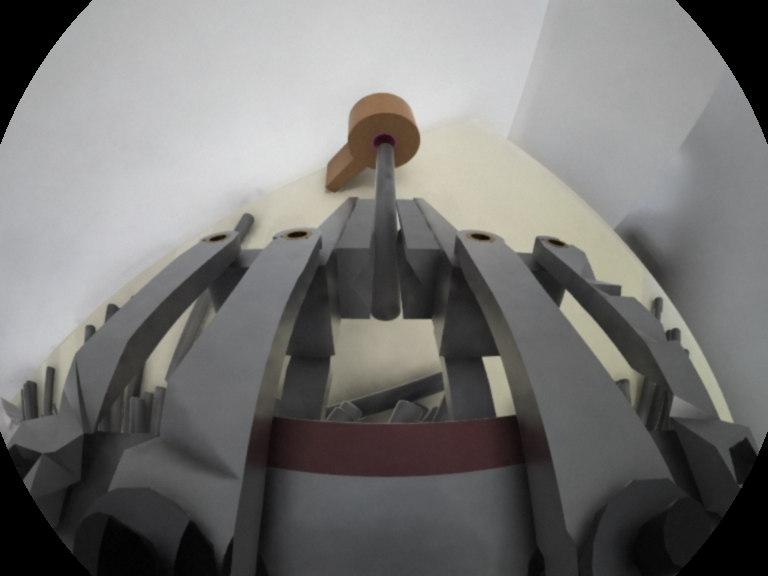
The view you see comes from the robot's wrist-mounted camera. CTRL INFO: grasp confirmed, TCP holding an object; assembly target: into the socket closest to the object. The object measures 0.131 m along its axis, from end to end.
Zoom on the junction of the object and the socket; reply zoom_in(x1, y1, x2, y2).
zoom_in(330, 110, 430, 210)
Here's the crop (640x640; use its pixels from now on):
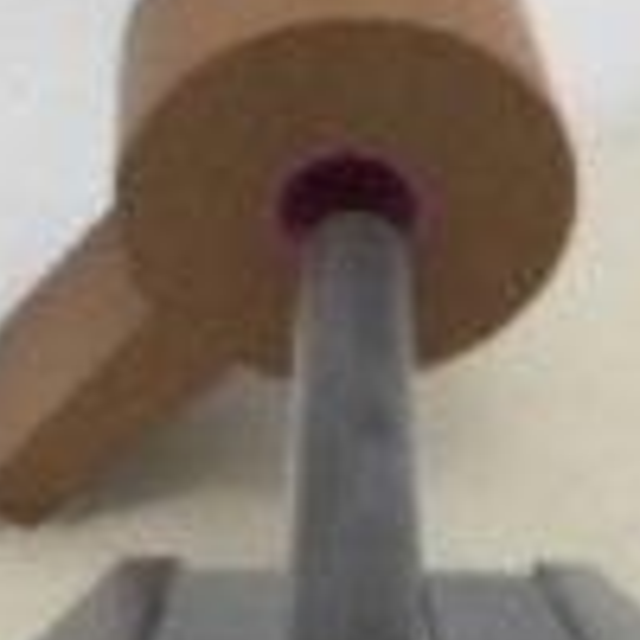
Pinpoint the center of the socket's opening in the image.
(347, 212)
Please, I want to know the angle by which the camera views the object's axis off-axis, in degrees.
24 degrees
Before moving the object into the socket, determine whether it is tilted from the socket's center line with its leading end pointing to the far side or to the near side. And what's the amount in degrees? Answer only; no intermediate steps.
Far side, 11 degrees
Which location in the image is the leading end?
(353, 251)
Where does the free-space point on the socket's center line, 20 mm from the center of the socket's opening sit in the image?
(361, 317)
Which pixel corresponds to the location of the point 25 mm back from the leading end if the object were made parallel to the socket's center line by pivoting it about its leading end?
(373, 393)
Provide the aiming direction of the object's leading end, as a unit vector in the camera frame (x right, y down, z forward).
[0.00, -0.79, 0.61]
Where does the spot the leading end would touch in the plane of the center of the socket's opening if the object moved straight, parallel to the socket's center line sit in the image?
(348, 214)
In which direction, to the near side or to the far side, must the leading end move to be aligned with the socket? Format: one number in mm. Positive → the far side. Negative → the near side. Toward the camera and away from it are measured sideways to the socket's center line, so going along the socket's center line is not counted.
-0.2
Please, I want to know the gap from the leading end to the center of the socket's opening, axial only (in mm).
7.4 mm
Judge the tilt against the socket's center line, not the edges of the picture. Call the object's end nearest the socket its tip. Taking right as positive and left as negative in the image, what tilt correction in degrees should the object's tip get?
-3°
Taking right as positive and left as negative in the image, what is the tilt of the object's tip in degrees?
3°
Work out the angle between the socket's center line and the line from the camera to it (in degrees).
34 degrees
